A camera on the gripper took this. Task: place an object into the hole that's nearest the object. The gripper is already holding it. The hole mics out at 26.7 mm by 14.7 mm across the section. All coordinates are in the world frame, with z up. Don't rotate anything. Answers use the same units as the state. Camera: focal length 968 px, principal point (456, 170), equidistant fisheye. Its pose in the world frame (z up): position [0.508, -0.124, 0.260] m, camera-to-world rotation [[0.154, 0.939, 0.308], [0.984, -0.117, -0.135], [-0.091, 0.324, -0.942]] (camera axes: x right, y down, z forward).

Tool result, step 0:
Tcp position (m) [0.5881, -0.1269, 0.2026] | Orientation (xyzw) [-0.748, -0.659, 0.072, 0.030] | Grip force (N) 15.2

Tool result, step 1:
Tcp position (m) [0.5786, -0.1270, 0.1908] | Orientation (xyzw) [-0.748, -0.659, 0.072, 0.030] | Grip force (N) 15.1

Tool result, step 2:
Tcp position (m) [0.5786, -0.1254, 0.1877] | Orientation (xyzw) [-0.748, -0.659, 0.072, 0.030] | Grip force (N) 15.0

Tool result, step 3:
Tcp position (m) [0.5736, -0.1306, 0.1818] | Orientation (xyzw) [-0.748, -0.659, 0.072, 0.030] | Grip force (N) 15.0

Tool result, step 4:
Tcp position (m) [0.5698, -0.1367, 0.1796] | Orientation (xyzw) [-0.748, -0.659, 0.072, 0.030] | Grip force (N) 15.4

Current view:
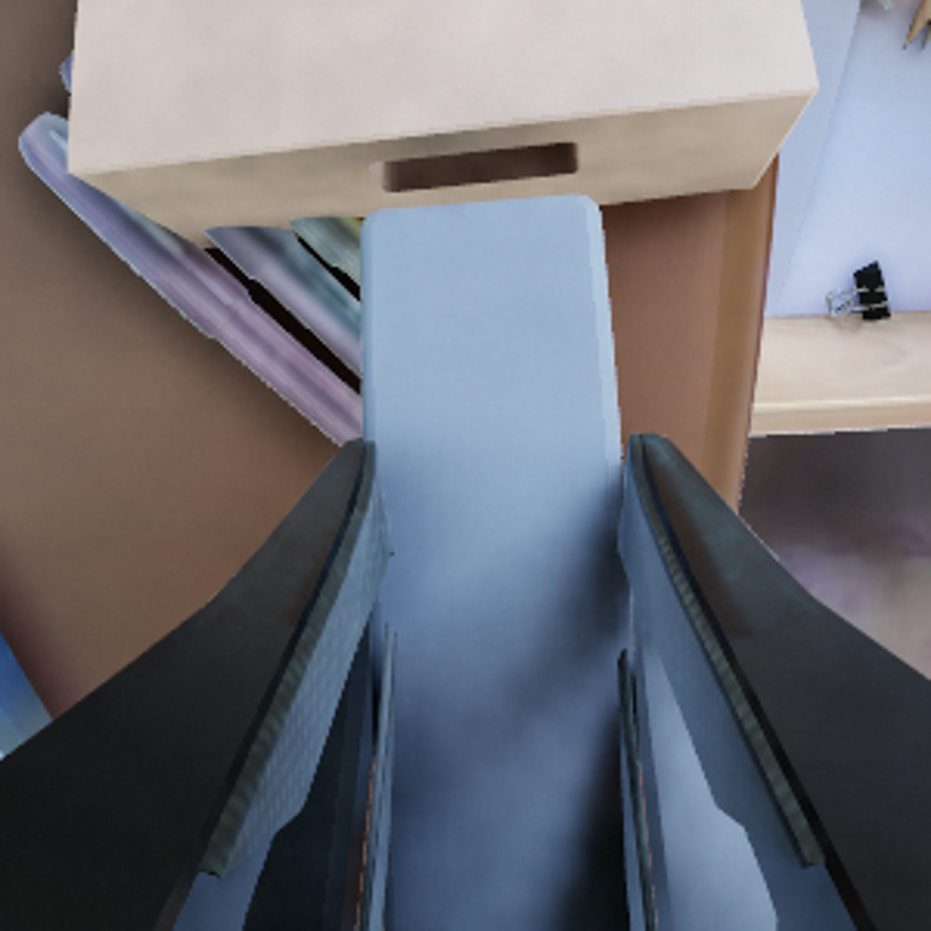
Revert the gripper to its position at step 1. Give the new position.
[0.5786, -0.1270, 0.1908]
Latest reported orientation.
[-0.748, -0.659, 0.072, 0.030]
